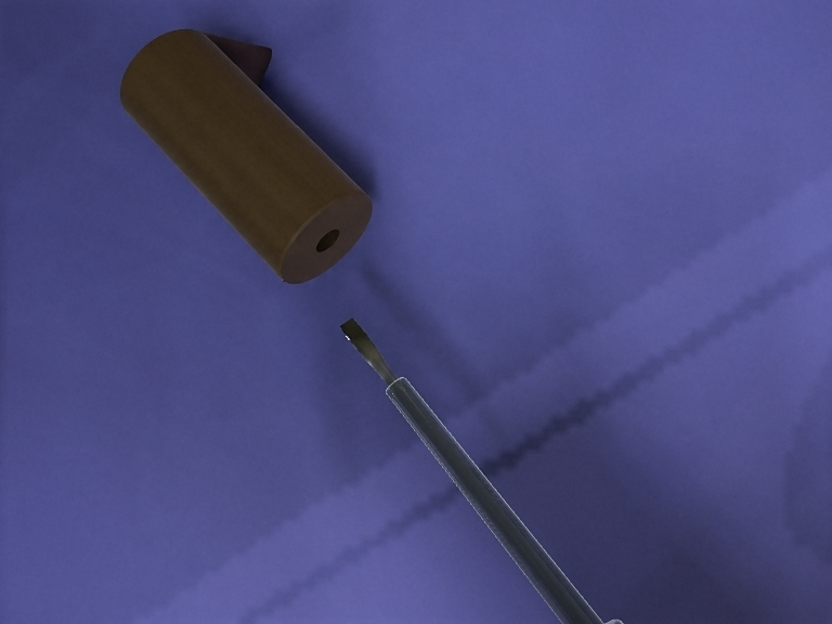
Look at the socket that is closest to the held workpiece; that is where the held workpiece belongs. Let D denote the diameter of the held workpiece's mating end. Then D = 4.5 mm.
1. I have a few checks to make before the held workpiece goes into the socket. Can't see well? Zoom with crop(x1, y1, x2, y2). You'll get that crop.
crop(150, 180, 500, 530)
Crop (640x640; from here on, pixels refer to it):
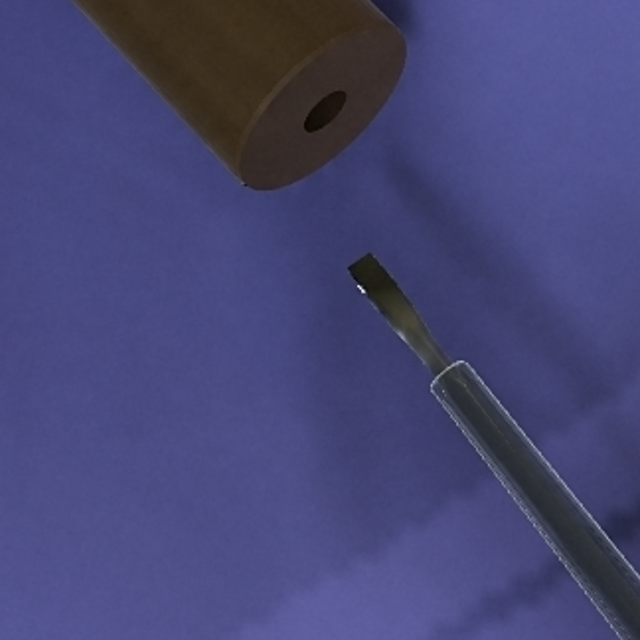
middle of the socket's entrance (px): (325, 111)
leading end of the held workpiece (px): (358, 260)
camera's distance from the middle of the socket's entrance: 15.2 cm
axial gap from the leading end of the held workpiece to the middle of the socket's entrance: 15 mm
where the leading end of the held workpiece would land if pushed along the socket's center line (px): (259, 154)
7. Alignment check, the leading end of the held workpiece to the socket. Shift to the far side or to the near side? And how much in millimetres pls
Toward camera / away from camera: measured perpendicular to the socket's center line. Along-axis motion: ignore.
far side, 4 mm
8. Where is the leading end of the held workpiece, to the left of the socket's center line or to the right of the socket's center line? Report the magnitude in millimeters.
left, 8 mm
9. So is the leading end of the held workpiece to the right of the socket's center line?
no
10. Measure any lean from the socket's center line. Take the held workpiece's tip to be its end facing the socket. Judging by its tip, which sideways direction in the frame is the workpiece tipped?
Right
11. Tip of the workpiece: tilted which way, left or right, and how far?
5° to the right
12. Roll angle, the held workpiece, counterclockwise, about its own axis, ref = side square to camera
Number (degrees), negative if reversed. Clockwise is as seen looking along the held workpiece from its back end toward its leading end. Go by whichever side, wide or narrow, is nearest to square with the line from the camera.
-12
